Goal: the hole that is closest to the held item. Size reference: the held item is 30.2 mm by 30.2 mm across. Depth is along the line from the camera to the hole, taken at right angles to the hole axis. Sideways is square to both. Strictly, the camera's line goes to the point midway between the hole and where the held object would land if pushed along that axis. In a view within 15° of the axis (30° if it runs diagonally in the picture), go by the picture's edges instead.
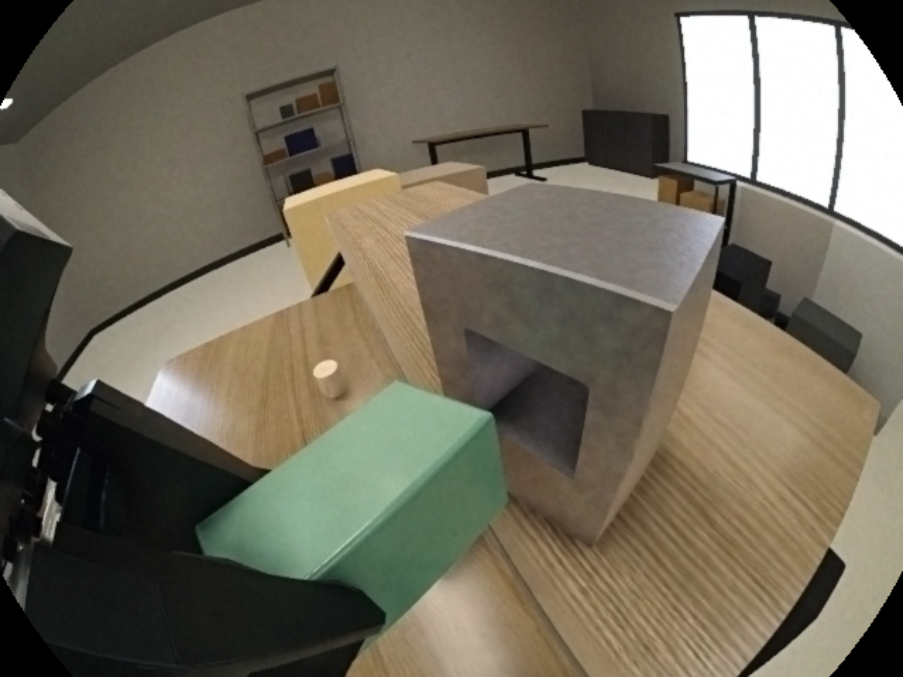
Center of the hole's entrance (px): (521, 407)
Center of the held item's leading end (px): (453, 439)
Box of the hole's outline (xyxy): [462, 325, 590, 480]
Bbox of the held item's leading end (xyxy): [397, 375, 510, 499]
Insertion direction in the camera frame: [0.73, -0.50, 0.48]
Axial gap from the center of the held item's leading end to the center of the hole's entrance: 0.0131 m
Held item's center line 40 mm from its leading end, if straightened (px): (322, 541)
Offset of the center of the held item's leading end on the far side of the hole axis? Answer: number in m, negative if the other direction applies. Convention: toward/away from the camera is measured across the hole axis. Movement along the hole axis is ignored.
0.0126
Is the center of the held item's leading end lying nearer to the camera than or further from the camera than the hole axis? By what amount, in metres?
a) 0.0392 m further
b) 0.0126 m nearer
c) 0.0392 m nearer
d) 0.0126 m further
d
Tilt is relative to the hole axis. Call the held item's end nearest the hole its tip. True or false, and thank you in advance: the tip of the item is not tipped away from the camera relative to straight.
False
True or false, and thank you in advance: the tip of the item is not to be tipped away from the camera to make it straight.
True
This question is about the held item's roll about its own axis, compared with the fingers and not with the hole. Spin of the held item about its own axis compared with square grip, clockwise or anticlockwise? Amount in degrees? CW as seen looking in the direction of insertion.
0°
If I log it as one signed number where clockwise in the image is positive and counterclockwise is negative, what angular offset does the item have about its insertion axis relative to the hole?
-8°
